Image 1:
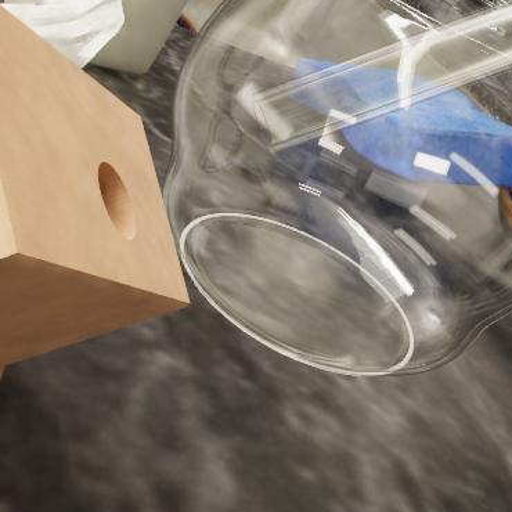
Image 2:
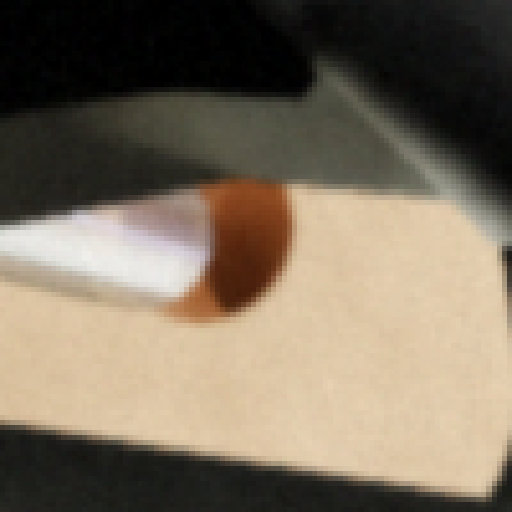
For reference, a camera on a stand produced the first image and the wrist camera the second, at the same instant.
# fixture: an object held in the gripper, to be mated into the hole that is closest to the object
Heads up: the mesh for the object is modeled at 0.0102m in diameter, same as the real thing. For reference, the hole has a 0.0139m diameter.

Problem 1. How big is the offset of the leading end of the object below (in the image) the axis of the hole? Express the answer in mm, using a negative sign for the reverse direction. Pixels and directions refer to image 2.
3

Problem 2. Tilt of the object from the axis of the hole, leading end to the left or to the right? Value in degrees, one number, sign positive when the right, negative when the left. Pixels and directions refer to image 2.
0

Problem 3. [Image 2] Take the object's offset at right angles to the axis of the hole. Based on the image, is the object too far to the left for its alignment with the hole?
No
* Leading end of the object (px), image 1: [262, 124]
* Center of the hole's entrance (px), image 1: [117, 200]
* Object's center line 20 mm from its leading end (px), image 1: [382, 80]
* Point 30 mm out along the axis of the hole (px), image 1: [283, 140]
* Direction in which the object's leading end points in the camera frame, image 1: [-0.92, 0.30, 0.23]
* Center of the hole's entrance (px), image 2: [198, 227]
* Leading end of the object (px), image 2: [139, 234]
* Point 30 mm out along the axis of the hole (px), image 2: [91, 195]
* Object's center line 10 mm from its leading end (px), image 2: [101, 223]
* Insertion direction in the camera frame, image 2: [0.37, 0.09, 0.93]
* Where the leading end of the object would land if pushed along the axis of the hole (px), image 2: [234, 261]
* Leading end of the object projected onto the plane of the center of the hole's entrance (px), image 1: [108, 181]

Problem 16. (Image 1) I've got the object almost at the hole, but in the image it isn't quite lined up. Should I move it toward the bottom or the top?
bottom
